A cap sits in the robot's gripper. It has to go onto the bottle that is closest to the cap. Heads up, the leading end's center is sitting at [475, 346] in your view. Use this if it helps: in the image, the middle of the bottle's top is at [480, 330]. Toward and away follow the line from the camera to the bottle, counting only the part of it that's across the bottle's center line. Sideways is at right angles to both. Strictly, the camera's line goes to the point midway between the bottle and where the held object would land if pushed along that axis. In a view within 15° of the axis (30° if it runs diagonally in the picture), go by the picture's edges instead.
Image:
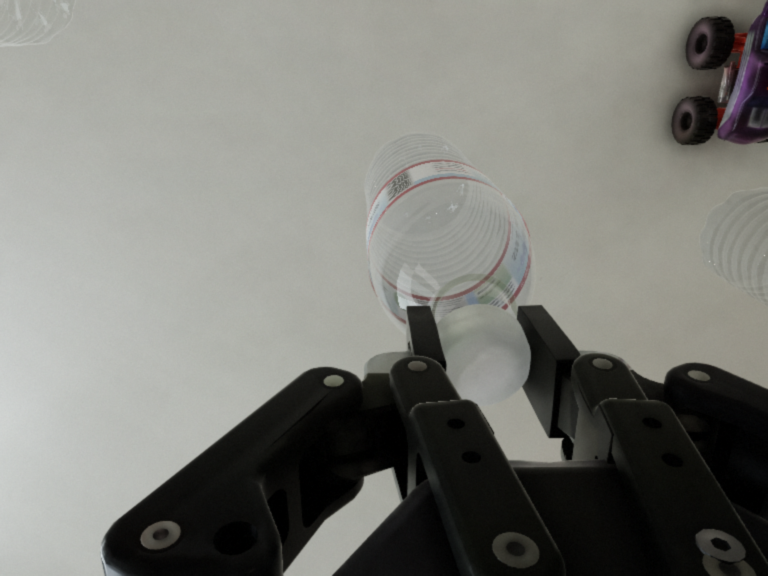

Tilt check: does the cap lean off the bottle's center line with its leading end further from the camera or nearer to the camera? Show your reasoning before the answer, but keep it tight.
If it were straight, the cap would be seen about 31° from end-on
It's seen about 35° from end-on
Its tail end leans 35 - 31 = 4° further from the camera, so its leading end points nearer to the camera
Final answer: Nearer
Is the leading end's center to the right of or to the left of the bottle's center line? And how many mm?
Left, 3.0 mm
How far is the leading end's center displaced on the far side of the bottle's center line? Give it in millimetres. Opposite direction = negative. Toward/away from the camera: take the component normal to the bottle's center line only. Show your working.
Leading end at [475, 346], bottle at [480, 330]
Gap along the axis ≈ 4.5 mm
Pushed straight on, it lands at [472, 338]
Its miss has a component of 4.8 px further from the camera
Scale that way ≈ 2.95 px/mm
Offset = 4.8 / 2.95 = 1.6 mm
Final answer: 1.6
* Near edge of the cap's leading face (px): [458, 307]
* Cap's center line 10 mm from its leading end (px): [481, 365]
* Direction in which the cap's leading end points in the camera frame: [-0.03, -0.45, 0.89]
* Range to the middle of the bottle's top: 17.1 cm
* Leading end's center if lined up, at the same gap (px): [483, 337]
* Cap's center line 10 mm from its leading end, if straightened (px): [482, 363]
